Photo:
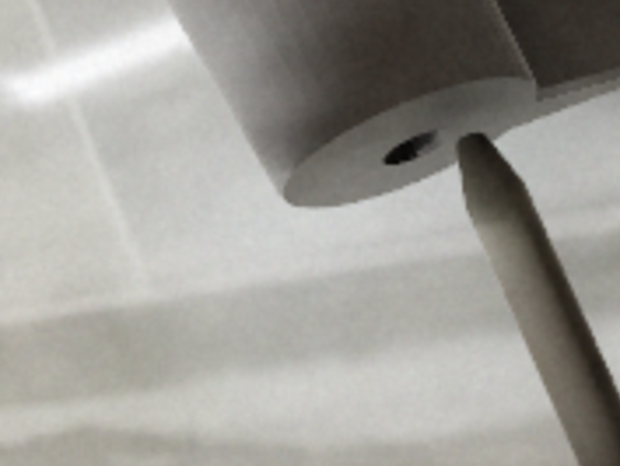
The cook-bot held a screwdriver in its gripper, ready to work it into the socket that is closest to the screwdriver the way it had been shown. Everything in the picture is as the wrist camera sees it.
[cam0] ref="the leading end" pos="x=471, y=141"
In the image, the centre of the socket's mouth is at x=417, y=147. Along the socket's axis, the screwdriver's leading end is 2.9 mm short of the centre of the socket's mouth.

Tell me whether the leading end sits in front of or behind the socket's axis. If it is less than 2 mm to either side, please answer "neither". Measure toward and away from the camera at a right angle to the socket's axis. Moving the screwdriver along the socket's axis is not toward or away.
in front
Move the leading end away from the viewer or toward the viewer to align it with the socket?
away
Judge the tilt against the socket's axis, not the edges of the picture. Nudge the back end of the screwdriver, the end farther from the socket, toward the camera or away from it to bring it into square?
Away from it
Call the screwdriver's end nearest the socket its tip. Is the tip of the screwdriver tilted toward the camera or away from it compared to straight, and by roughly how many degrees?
Away from the camera, 15°
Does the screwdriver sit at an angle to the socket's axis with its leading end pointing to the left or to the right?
right
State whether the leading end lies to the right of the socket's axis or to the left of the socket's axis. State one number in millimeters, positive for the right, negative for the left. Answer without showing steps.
5
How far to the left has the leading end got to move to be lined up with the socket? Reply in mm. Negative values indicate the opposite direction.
5
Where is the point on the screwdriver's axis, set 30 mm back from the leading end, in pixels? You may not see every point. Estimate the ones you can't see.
x=593, y=418
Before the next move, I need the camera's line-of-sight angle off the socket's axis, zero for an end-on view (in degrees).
75°
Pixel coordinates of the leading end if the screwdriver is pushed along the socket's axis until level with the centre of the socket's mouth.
x=456, y=114
